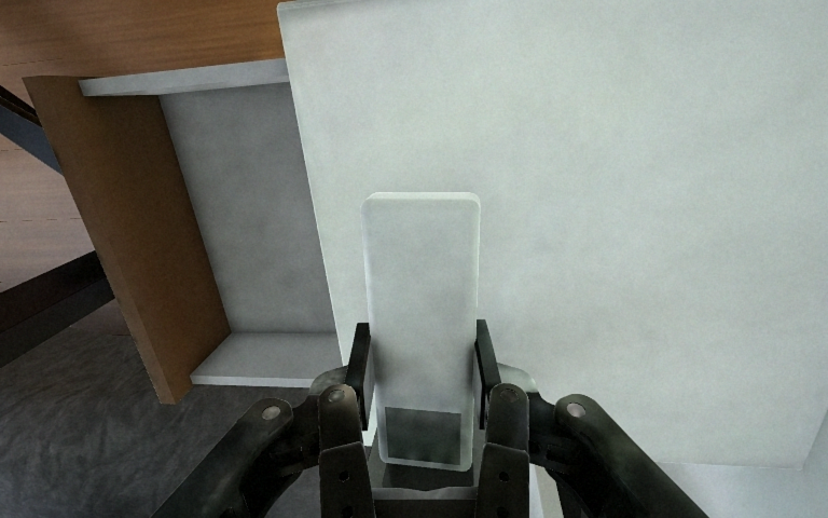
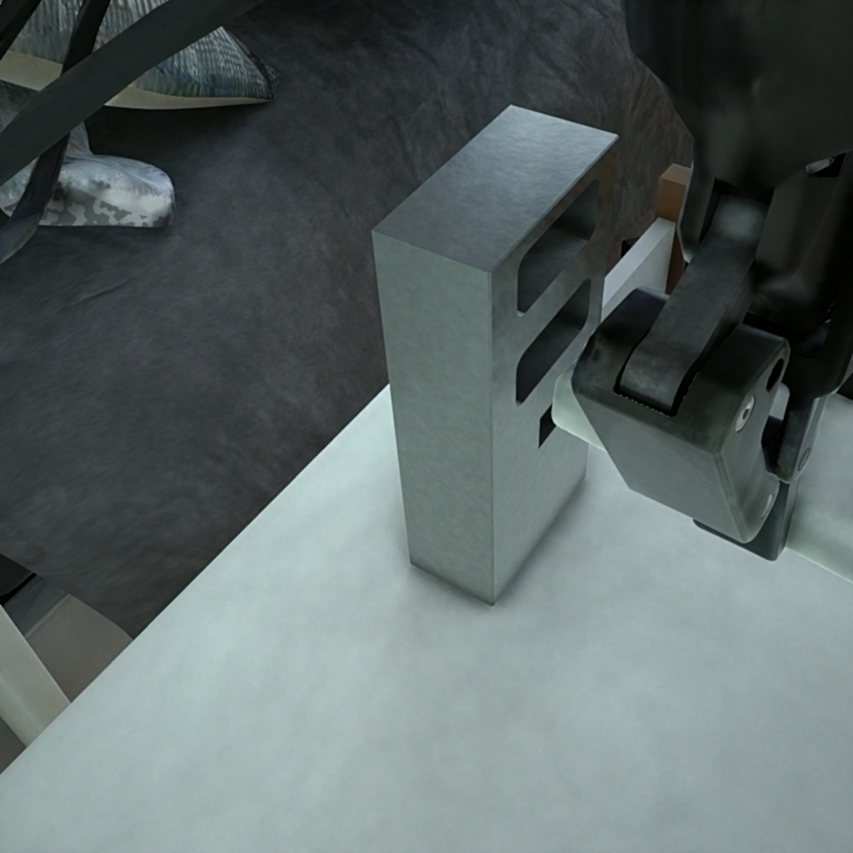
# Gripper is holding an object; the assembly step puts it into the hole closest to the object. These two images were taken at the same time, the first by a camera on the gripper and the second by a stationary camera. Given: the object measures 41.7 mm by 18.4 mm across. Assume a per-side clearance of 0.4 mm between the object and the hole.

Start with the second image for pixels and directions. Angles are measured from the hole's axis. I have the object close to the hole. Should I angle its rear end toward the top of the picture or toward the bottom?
Top
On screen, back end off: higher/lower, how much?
Lower, 5°
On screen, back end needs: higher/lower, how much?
Higher, 5°
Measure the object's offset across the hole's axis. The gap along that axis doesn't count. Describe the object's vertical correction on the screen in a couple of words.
Move it up
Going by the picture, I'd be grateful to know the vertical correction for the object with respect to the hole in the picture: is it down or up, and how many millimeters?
Up, 1.3 mm
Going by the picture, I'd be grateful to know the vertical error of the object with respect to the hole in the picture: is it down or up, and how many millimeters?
Down, 1.3 mm
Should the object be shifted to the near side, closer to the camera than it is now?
Yes
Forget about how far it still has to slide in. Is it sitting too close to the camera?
No
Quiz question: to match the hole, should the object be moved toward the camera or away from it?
Toward it
